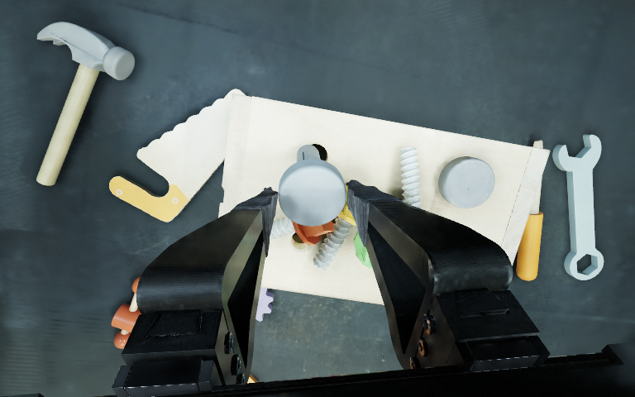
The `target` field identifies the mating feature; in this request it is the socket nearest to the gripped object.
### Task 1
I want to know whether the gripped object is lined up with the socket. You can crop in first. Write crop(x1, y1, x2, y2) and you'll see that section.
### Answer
crop(240, 110, 340, 210)
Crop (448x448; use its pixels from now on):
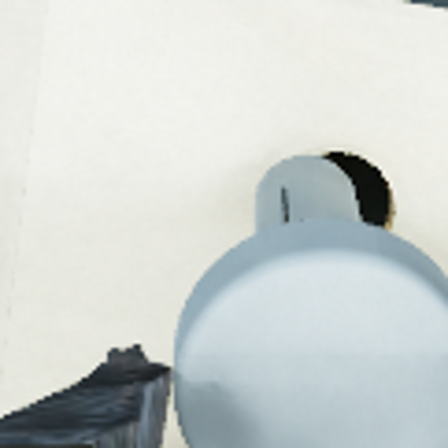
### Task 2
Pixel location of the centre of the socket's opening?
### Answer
(338, 209)
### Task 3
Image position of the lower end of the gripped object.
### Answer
(304, 202)
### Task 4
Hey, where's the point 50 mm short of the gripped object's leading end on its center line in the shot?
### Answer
(324, 376)
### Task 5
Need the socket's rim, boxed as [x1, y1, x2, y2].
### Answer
[280, 151, 394, 266]
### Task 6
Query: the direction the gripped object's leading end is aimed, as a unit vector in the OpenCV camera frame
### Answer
[-0.07, -0.50, 0.87]
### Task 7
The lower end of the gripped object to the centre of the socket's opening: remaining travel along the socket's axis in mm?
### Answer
Can't tell exactly from nearly end-on: roughly 0 to 8 mm. A look from the side would settle it.
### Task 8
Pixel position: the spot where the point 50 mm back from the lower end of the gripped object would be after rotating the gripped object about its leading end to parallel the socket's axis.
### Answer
(303, 242)
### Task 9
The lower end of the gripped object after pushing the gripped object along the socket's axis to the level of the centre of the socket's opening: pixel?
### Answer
(304, 199)
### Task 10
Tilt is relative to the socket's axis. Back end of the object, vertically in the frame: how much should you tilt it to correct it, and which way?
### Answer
17.0°, up
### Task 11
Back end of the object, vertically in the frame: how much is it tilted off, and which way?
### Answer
17.0°, down
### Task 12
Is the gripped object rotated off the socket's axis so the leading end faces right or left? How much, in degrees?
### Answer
left, 2.6 degrees
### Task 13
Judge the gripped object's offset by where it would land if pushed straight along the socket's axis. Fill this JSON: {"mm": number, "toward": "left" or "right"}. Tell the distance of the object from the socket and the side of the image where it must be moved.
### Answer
{"mm": 4.7, "toward": "right"}
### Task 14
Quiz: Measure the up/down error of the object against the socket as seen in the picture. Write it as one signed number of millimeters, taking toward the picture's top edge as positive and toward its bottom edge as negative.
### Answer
+1.4 mm
